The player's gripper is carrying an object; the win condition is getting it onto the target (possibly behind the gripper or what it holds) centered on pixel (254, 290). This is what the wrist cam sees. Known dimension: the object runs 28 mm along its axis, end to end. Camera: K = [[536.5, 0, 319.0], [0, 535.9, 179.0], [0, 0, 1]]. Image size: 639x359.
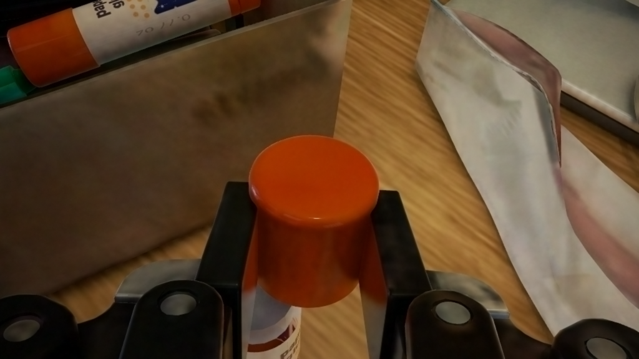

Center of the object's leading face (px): (307, 259)
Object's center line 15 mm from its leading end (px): (311, 217)
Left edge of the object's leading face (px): (250, 260)
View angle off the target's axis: 24 degrees
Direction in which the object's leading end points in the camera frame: [-0.08, 0.71, 0.70]
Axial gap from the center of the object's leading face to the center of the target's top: 20 mm
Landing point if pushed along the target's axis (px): (304, 293)
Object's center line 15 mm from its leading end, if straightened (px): (309, 227)
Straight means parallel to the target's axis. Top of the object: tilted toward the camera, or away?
Away
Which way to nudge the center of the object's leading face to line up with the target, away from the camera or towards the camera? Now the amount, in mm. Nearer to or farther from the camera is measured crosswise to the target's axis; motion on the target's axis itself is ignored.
2 mm away
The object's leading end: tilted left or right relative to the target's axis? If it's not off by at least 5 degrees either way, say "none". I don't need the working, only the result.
none
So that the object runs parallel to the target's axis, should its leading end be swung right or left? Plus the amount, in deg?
2 degrees right
